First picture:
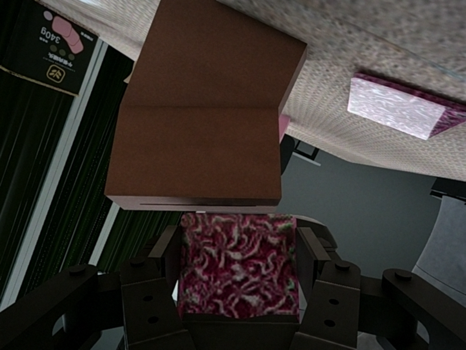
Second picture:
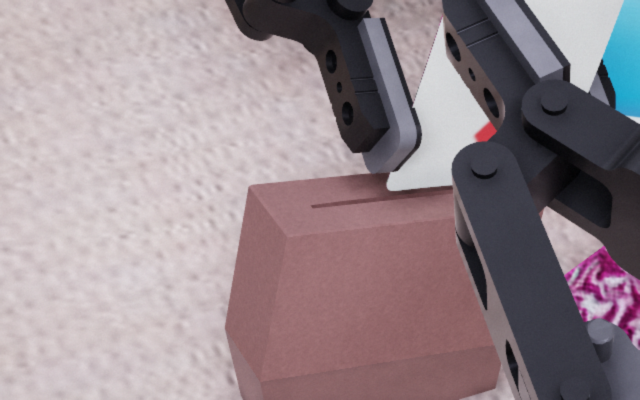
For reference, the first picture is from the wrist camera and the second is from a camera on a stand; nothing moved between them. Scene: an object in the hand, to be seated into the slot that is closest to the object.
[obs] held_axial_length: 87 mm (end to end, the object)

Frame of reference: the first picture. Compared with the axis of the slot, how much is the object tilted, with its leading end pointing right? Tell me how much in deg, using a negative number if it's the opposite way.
-1

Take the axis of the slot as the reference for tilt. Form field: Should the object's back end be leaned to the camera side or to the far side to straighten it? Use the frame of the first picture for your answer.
The back end should be leaned 7° to the camera side.

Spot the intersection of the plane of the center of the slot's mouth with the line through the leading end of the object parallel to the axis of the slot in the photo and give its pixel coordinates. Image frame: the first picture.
x=238, y=206

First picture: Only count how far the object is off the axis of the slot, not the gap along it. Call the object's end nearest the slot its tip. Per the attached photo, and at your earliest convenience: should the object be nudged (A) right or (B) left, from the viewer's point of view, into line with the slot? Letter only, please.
B

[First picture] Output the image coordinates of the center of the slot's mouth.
x=197, y=205

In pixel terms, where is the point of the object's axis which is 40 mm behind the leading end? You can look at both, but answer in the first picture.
x=237, y=299

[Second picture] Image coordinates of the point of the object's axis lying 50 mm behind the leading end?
x=524, y=35

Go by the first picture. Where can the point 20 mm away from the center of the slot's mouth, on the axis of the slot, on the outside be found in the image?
x=195, y=246

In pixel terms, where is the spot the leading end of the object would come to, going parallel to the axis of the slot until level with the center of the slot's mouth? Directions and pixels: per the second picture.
x=469, y=193

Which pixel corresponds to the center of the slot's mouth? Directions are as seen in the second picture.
x=404, y=196

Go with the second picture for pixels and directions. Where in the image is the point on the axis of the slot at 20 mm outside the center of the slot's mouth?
x=418, y=134

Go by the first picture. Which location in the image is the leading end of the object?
x=238, y=213

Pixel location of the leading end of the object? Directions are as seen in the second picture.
x=471, y=182
